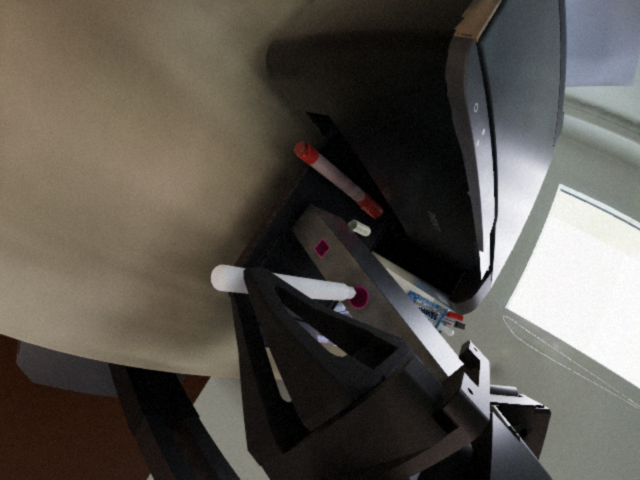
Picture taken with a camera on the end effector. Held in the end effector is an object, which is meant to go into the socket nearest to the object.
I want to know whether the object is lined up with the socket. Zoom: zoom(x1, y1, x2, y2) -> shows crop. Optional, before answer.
zoom(310, 240, 410, 340)
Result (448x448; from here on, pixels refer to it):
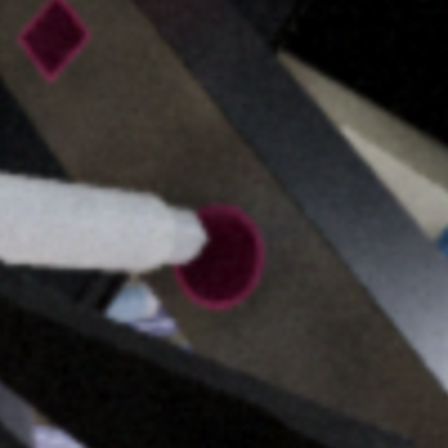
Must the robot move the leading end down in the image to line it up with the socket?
Yes
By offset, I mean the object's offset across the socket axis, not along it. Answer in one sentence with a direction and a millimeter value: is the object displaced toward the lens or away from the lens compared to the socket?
It is displaced 2.6 mm away from the lens.
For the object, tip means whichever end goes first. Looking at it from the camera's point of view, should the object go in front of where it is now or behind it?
front
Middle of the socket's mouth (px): x=217, y=256
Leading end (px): x=202, y=238
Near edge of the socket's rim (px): x=258, y=260
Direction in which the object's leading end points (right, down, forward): [0.61, 0.19, 0.77]
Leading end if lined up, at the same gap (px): x=215, y=256
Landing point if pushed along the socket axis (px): x=205, y=238
